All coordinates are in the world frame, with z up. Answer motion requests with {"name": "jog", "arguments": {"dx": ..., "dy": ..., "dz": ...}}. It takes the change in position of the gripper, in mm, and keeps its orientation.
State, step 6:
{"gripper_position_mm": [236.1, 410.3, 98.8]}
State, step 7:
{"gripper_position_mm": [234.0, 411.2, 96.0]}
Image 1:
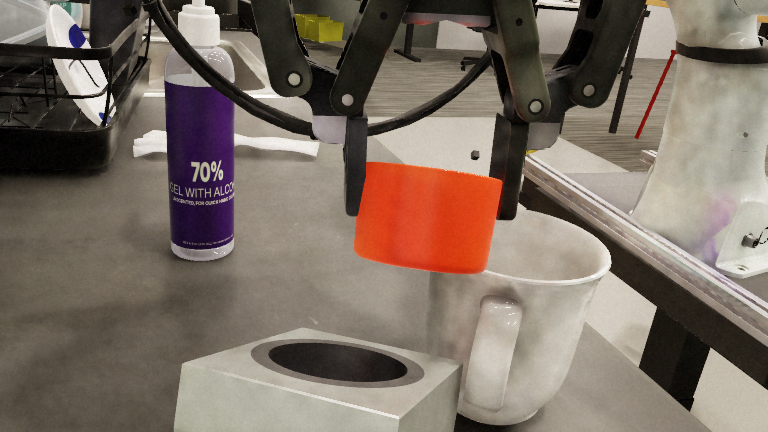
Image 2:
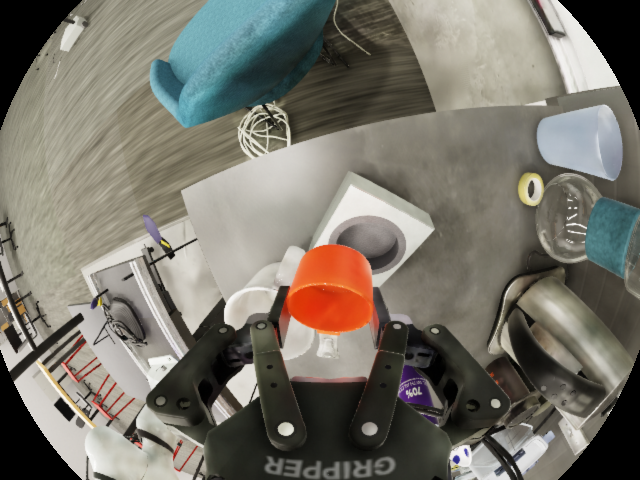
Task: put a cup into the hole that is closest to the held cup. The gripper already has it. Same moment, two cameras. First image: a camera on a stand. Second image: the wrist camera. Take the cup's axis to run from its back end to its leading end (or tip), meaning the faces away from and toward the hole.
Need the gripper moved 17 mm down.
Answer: {"name": "jog", "arguments": {"dx": 0.0, "dy": 0.0, "dz": -17.0}}
